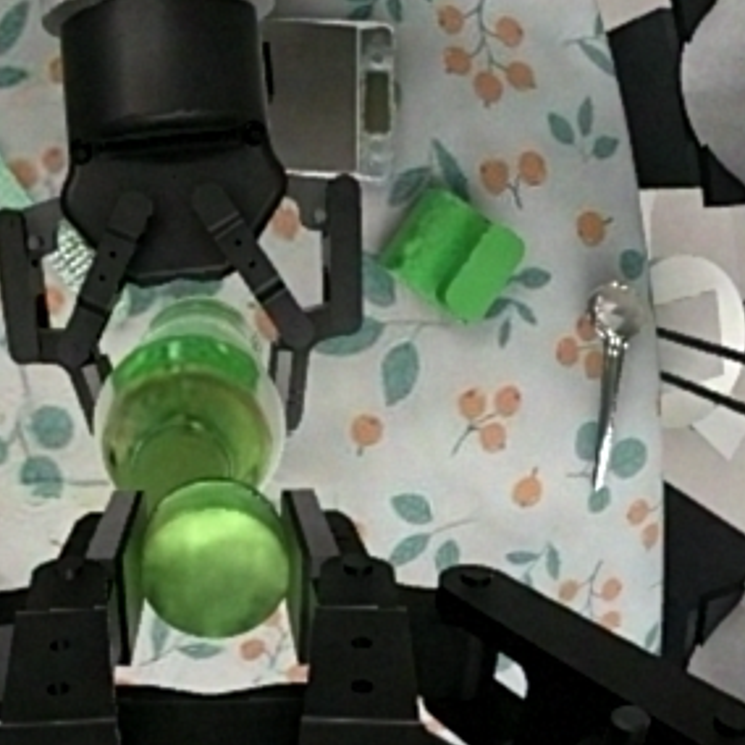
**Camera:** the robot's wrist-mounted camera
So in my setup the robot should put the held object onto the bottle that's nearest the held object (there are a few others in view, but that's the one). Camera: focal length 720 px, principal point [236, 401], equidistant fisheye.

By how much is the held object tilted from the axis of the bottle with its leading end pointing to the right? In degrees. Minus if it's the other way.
-1
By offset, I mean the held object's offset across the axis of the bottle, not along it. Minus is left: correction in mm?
-9.3 mm
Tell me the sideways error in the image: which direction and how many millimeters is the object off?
Right, 9.3 mm
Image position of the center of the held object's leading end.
[214, 541]
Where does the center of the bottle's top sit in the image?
[179, 494]
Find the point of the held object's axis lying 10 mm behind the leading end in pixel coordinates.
[214, 562]
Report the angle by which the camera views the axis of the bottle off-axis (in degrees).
22
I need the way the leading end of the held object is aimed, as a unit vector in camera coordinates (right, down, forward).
[-0.03, -0.24, 0.97]
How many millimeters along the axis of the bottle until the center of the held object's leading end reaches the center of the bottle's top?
27.6 mm
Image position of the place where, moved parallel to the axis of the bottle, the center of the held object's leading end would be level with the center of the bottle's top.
[216, 495]
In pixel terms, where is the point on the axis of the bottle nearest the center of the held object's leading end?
[171, 540]
